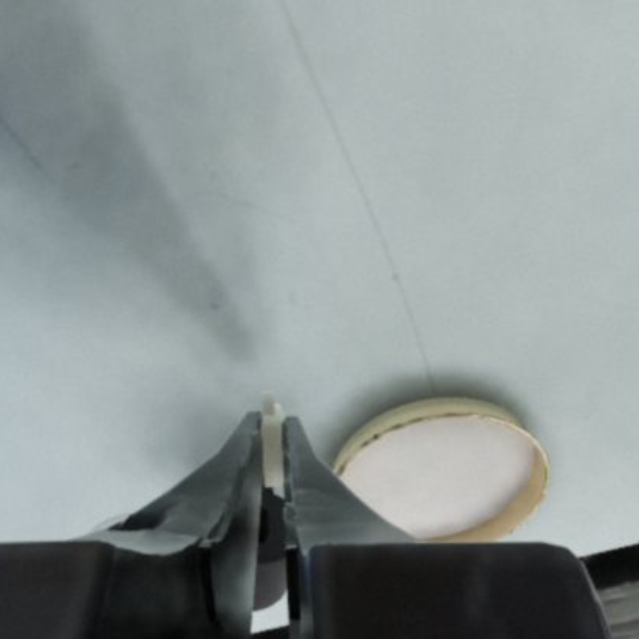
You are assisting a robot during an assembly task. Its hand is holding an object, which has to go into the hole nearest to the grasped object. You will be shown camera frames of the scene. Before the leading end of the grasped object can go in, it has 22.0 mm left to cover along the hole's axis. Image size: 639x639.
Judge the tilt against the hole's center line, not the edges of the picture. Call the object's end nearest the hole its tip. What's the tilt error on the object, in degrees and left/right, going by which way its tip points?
9° right
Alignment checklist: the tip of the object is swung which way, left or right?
right
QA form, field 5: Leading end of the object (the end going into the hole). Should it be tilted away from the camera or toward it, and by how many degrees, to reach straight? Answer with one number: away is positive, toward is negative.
8°
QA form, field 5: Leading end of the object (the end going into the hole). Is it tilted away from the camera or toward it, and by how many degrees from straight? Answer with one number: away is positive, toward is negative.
-8°
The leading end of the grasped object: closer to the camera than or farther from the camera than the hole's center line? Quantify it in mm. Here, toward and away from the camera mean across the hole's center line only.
2.2 mm farther
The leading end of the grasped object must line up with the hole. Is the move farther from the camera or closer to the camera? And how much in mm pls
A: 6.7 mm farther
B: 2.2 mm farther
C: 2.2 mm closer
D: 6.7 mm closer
C
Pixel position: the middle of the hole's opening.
[258, 524]
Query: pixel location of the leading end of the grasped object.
[274, 479]
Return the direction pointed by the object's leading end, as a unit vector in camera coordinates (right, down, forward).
[-0.01, 0.86, 0.51]
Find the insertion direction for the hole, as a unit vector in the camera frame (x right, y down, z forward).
[-0.16, 0.77, 0.62]
